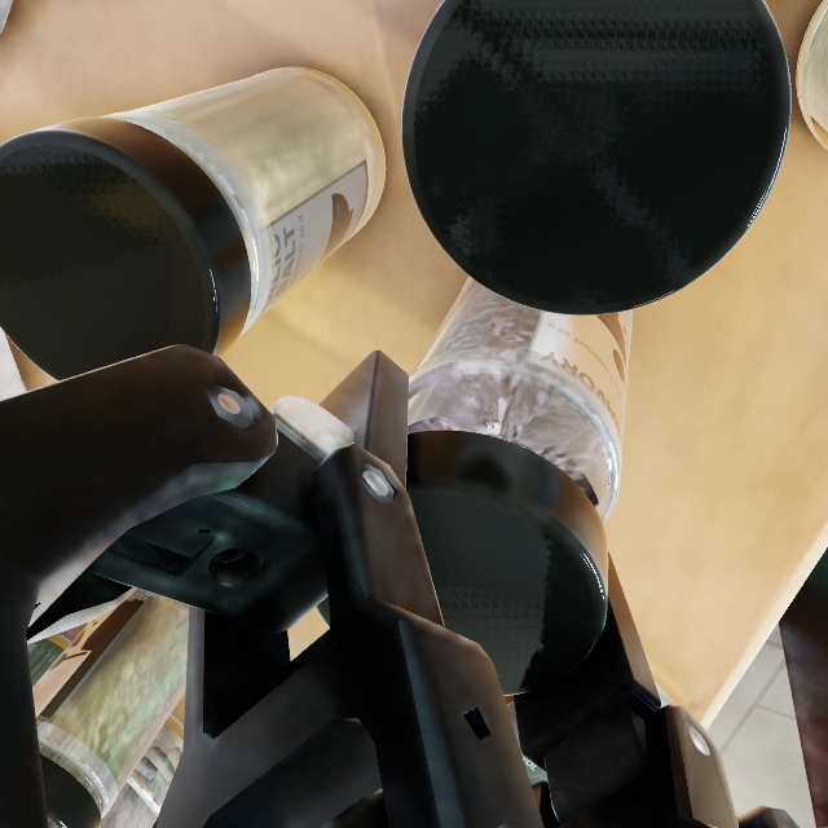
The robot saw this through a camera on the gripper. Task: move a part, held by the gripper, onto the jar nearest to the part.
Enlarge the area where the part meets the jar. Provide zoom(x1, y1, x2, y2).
zoom(210, 310, 690, 790)
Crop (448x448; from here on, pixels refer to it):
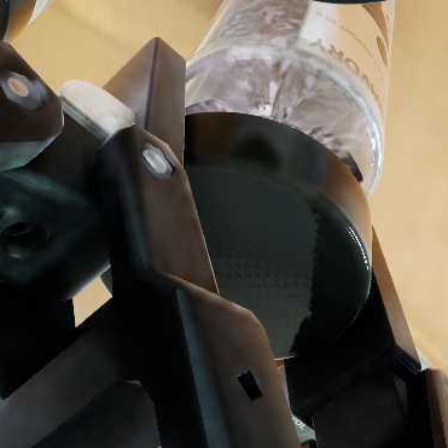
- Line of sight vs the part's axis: 44°
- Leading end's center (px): (235, 219)
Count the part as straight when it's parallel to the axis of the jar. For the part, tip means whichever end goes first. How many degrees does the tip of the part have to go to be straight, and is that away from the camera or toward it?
3°, away from the camera
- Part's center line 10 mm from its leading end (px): (225, 262)
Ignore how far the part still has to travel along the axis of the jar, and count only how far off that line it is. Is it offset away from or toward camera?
Away
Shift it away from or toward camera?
Toward
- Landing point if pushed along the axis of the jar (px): (256, 159)
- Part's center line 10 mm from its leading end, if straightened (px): (222, 258)
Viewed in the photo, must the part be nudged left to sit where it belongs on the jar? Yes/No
No
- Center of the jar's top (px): (264, 152)
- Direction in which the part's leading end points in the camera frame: [0.21, -0.55, 0.81]
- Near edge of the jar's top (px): (297, 55)
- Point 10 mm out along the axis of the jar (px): (254, 183)
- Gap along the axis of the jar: 18.0 mm
